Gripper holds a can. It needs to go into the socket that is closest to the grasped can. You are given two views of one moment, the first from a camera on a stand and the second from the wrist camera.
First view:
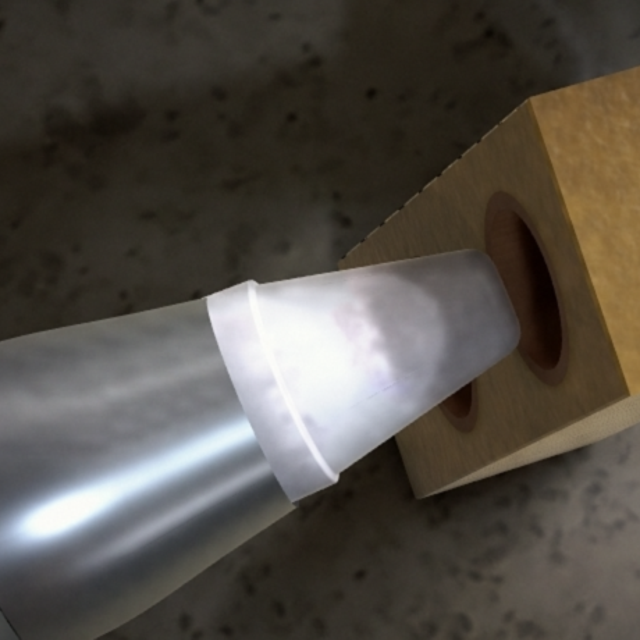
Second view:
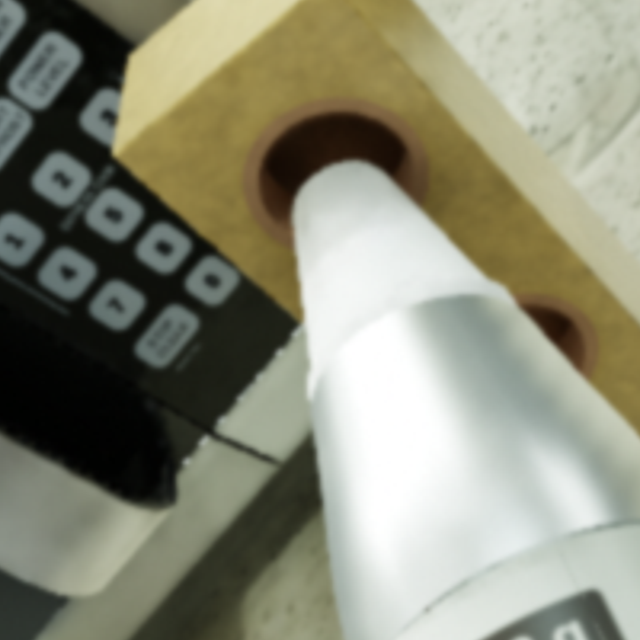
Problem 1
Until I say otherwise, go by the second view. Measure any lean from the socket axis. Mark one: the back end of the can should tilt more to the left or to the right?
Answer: left

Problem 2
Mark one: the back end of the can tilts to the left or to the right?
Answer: right

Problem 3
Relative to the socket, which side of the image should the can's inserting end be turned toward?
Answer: Right

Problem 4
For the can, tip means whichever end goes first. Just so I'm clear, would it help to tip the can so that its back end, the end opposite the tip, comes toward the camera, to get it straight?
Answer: Yes

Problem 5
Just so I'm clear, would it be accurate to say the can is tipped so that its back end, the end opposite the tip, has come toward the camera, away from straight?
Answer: No
